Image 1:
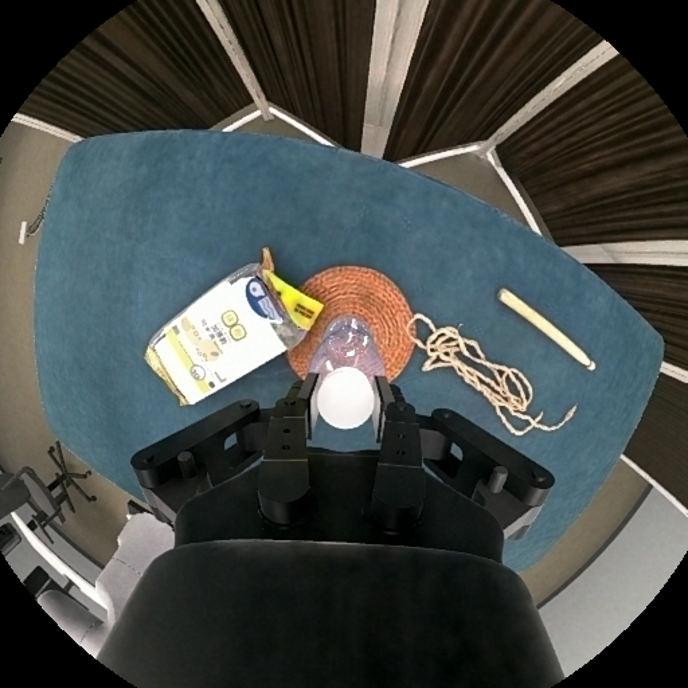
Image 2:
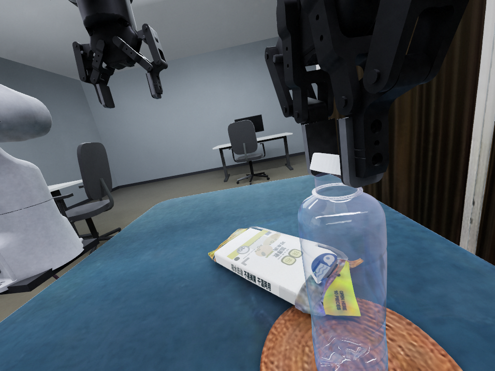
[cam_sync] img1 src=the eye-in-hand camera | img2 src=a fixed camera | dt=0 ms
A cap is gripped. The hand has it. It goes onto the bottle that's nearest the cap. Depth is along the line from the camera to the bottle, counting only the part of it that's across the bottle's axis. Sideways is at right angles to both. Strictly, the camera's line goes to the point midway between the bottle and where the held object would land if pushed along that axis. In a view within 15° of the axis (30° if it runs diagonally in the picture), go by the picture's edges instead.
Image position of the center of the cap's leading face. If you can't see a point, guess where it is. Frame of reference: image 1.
[345, 398]
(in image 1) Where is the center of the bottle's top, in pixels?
[345, 391]
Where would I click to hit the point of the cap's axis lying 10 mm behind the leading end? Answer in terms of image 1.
[345, 400]
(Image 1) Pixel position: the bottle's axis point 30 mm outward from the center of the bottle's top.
[344, 414]
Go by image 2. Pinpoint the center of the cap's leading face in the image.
[335, 172]
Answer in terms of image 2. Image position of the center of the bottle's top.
[336, 189]
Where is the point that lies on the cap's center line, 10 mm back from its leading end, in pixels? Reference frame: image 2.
[338, 157]
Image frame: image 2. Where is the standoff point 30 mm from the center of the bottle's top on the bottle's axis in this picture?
[332, 143]
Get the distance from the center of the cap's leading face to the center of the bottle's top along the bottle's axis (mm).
11.5
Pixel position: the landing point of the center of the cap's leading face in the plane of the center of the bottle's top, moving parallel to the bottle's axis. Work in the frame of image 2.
[336, 189]
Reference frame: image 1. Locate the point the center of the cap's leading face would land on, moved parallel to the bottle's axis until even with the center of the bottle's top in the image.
[346, 391]
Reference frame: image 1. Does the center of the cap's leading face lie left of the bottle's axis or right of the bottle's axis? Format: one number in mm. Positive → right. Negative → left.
0.3
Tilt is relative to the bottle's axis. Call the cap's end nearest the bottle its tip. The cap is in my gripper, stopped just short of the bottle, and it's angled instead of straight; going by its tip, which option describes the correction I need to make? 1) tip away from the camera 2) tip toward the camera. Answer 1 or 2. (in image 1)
2
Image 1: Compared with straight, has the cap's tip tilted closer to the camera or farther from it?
Farther from the camera.
